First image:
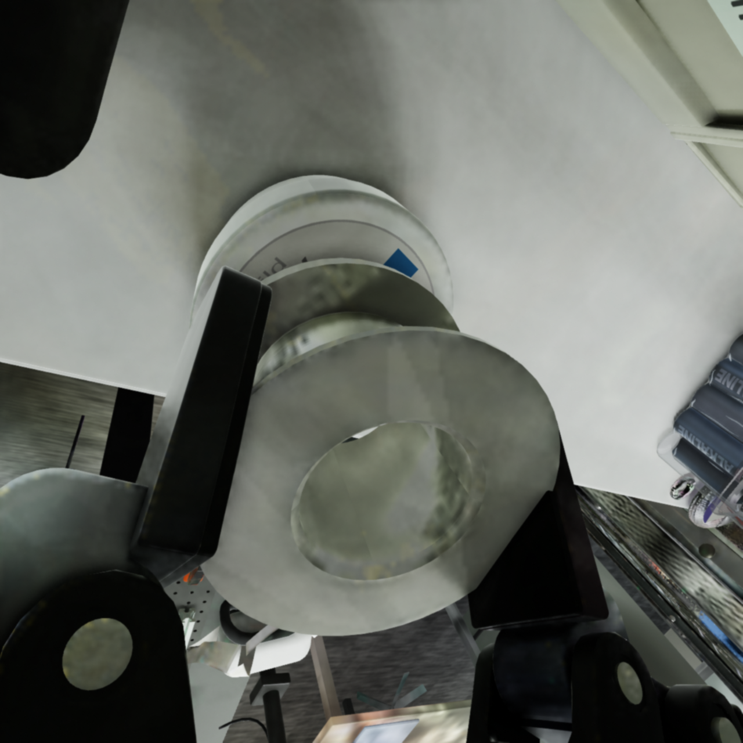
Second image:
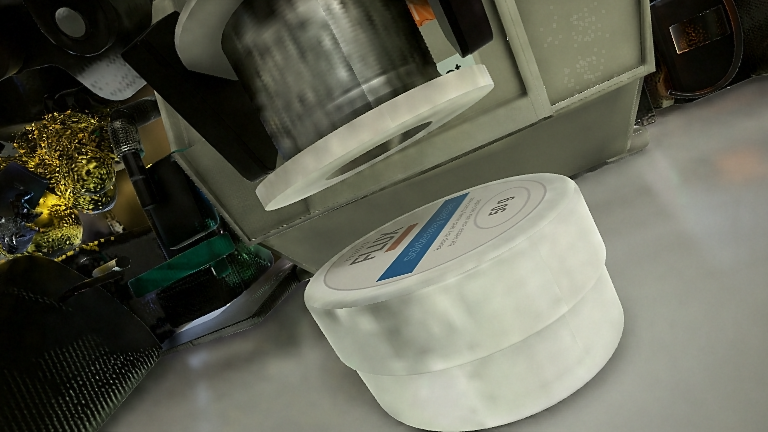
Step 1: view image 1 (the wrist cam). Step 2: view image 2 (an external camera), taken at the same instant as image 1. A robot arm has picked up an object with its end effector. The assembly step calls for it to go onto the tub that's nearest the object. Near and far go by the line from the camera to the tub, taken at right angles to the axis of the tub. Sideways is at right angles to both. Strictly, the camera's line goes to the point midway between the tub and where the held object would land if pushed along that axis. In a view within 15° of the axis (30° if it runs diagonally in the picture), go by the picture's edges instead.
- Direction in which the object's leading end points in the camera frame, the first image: [-0.29, -0.41, 0.87]
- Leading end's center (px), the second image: (378, 151)
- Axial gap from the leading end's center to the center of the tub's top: 20.5 mm
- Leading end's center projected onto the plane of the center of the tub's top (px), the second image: (416, 236)
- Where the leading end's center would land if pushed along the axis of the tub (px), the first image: (316, 344)
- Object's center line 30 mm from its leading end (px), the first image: (385, 479)
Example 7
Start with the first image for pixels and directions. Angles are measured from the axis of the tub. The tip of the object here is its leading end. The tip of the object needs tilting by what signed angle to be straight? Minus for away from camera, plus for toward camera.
+6°
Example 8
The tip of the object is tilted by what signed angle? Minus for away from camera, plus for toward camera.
-6°
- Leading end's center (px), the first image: (339, 389)
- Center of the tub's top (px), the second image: (428, 227)
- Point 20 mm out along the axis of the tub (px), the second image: (393, 147)
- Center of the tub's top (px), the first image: (333, 335)
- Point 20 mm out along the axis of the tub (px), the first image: (359, 377)
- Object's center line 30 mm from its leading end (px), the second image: (311, 26)
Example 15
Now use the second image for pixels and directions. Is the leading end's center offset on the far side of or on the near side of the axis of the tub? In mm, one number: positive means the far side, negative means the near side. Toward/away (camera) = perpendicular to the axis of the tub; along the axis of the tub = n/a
-3.3
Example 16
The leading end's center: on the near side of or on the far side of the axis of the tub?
Near side
